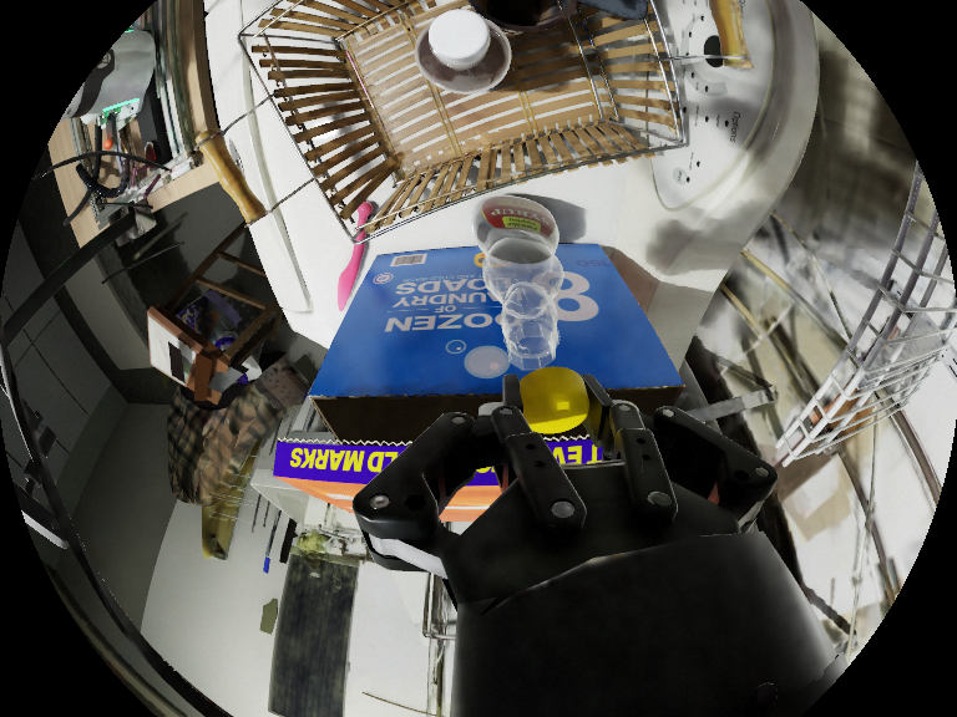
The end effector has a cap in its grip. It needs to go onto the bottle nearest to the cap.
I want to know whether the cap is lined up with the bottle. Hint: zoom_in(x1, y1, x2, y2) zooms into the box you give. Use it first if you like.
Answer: zoom_in(470, 270, 630, 430)
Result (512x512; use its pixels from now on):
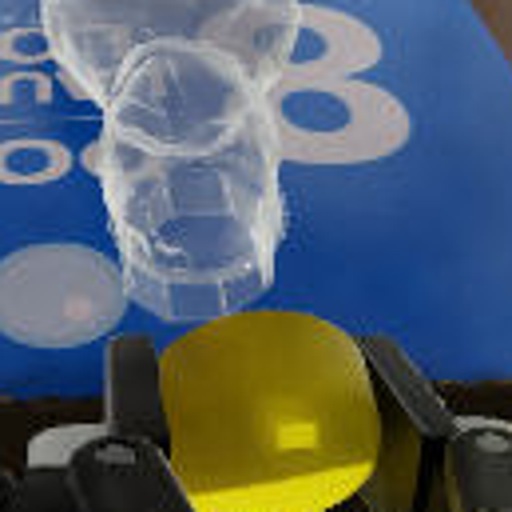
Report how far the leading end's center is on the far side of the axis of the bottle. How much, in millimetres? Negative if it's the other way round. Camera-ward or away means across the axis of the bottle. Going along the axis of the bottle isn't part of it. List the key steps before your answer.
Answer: Leading end at (256, 387), bottle at (199, 269)
Gap along the axis ≈ 37.2 mm
Pushed straight on, it lands at (229, 229)
Its miss has a component of 34.0 px to the near side
Scale that way ≈ 4.0 px/mm
Offset = 34.0 / 4.0 = 8.5 mm
Answer: -8.5
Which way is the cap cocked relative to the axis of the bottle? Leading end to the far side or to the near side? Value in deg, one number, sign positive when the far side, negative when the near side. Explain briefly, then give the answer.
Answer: If it were straight, the cap would be seen about 50° from end-on
It's seen about 50° from end-on
Its back end leans 50 - 50 = 0°
Answer: 0
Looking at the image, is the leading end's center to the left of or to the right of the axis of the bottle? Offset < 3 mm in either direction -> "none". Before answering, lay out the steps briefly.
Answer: Leading end at (256, 387), bottle at (199, 269)
Gap along the axis ≈ 37.2 mm
Pushed straight on, it lands at (229, 229)
Its miss has a component of 36.2 px right
Scale that way ≈ 5.39 px/mm
Offset = 36.2 / 5.39 = 6.7 mm
Answer: right
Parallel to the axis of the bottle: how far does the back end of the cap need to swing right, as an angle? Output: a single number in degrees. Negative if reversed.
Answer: -1
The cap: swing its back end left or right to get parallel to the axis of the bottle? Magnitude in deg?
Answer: left, 1 degree
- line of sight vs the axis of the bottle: 44 degrees
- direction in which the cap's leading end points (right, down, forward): [0.01, -0.68, 0.73]
